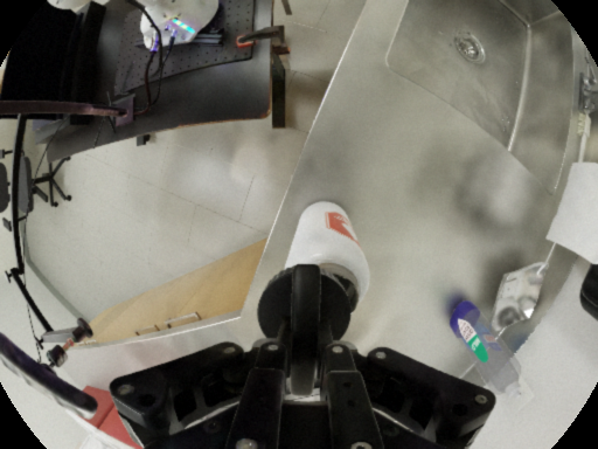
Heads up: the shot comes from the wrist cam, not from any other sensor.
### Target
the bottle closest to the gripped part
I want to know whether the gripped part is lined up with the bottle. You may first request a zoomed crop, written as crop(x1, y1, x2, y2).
crop(190, 229, 410, 449)
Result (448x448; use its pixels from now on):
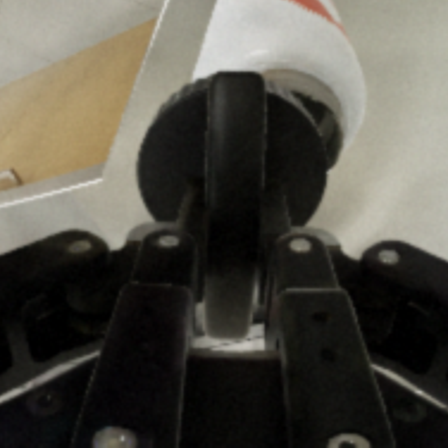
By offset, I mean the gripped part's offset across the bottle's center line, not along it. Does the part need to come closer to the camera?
No.
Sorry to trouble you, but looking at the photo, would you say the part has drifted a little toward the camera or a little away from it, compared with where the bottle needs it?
toward
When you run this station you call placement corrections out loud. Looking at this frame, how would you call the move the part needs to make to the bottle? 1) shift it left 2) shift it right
2
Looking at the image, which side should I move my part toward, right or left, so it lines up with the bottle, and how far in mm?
Right, 19.4 mm
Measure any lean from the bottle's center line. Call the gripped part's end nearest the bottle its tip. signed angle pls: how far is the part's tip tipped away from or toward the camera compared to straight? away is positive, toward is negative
+15°
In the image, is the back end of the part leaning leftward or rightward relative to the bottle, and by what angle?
Rightward, 4°
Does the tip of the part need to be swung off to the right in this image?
Yes.
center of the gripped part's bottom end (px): (232, 156)
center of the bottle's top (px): (279, 145)
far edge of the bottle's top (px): (275, 194)
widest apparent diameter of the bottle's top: 130 px
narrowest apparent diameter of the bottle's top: 104 px
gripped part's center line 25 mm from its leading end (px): (232, 183)
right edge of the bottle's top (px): (344, 146)
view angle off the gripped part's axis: 22 degrees
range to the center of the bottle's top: 21.2 cm
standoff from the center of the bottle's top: 21.1 mm
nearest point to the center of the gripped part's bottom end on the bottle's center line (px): (280, 175)
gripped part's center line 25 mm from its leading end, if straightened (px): (227, 198)
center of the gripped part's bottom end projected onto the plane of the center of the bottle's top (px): (235, 127)
